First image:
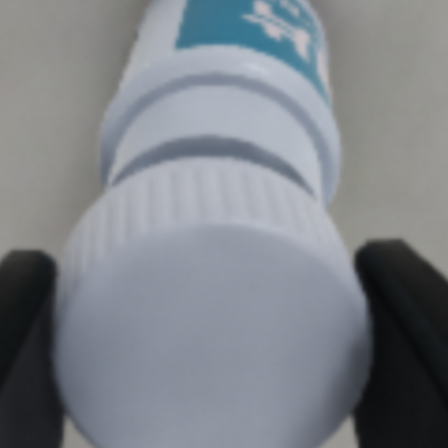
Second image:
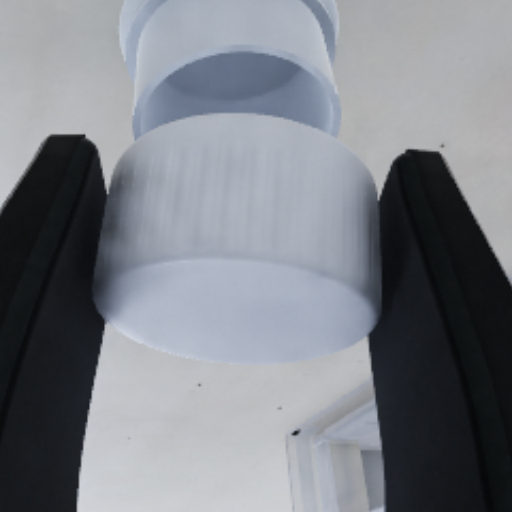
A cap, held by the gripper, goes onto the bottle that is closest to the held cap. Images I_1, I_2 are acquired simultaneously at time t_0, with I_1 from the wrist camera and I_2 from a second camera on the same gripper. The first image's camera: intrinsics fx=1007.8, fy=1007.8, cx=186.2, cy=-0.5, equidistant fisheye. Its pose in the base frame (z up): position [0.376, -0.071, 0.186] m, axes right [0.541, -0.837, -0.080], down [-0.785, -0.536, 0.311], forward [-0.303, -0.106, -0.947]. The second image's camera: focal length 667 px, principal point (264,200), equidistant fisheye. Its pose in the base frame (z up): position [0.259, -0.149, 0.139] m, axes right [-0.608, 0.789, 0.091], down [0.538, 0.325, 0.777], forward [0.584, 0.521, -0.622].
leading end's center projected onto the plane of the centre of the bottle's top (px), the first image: (209,235)
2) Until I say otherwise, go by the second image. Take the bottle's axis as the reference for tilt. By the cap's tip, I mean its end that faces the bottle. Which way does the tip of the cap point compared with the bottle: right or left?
Right
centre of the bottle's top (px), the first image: (210,237)
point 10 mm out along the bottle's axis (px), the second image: (242,179)
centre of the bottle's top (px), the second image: (237,127)
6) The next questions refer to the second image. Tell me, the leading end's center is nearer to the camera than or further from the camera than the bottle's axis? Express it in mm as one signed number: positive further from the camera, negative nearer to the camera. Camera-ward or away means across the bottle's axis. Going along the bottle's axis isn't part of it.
0
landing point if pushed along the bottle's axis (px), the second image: (237,129)
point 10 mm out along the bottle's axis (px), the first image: (205,279)
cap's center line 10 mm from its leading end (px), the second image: (239,262)
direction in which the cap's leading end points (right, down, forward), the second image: [0.04, -0.84, 0.54]
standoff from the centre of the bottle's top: 13 mm
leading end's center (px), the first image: (203,289)
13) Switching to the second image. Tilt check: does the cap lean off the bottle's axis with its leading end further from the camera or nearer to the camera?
nearer
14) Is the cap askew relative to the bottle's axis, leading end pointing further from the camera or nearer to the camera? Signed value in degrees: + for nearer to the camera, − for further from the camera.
+6
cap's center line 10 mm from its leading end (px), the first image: (209,329)
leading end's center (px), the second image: (243,196)
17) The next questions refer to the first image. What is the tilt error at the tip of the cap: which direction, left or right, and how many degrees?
Left, 7°
